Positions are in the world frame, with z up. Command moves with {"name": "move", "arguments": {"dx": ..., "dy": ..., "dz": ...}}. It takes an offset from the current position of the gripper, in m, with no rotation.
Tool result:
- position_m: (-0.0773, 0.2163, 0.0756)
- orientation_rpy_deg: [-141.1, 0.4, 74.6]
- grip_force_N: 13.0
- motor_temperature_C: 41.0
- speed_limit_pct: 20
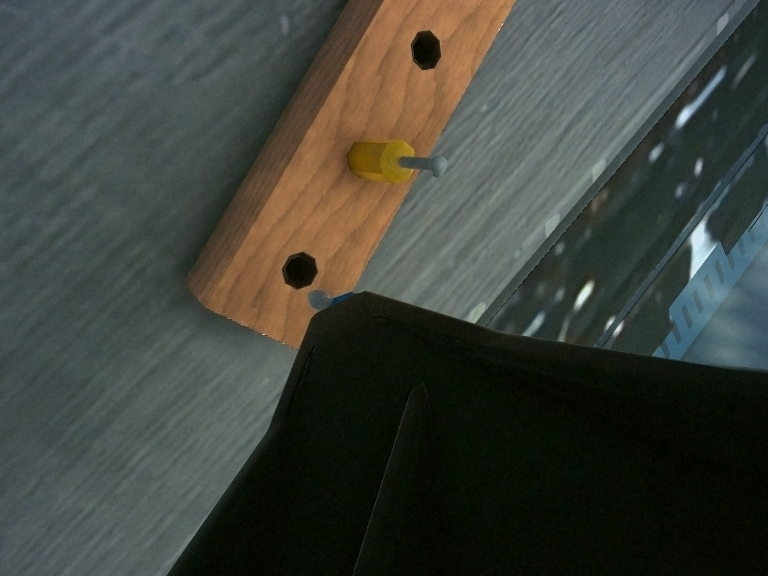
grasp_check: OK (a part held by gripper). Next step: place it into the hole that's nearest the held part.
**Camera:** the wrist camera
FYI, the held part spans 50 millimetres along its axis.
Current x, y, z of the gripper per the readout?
(-0.0773, 0.2163, 0.0756)
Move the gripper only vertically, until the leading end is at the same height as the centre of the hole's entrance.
{"name": "move", "arguments": {"dx": 0.0000, "dy": 0.0000, "dz": -0.0139}}
